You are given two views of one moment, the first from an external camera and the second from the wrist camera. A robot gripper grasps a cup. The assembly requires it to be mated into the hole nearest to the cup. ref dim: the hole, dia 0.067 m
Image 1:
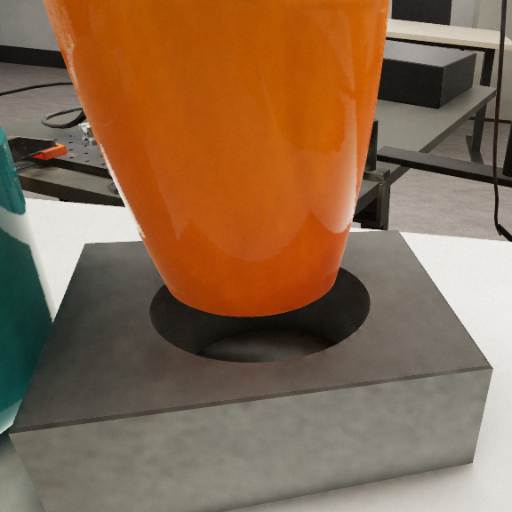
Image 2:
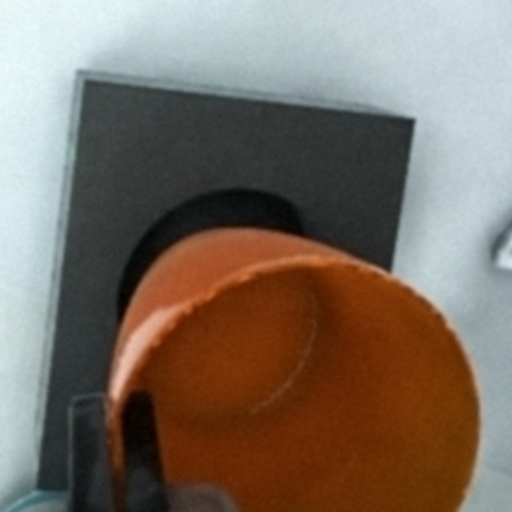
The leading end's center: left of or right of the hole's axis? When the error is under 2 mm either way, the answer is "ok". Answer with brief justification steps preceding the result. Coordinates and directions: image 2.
Leading end at [221, 316], hole at [233, 302]
Gap along the axis ≈ 6.1 mm
Pushed straight in, it lands at [217, 309]
Its miss has a component of 16.4 px left
Scale that way ≈ 3.4 px/mm
Offset = 16.4 / 3.4 = 4.8 mm
So: left
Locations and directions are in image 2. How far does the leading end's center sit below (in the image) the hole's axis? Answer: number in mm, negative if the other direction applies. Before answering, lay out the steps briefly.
Leading end at [221, 316], hole at [233, 302]
Gap along the axis ≈ 6.1 mm
Pushed straight in, it lands at [217, 309]
Its miss has a component of 5.9 px down in the image
Scale that way ≈ 3.34 px/mm
Offset = 5.9 / 3.34 = 1.8 mm
So: +1.8
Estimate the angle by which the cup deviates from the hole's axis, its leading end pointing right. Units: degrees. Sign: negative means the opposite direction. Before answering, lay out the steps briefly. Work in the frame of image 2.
Leading end at [221, 316]
50 mm back along its center line: [267, 390]
If it were straight, that would be at [268, 390]
The difference has a component of 1.1 px left
At about 4.26 px/mm, that's 1.1 / 4.26 = 0.3 mm
Its back end leans asin(0.3 / 50) = 0° that way
So: 0
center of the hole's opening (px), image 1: [265, 299]
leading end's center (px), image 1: [254, 276]
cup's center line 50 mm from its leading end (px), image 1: [238, 109]
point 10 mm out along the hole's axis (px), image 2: [241, 313]
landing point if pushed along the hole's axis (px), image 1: [256, 292]
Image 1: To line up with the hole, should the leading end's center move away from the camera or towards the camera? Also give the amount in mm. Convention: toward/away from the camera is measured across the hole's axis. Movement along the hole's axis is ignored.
towards, 4.4 mm
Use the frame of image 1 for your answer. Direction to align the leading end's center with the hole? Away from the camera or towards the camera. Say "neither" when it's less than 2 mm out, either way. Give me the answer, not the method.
towards
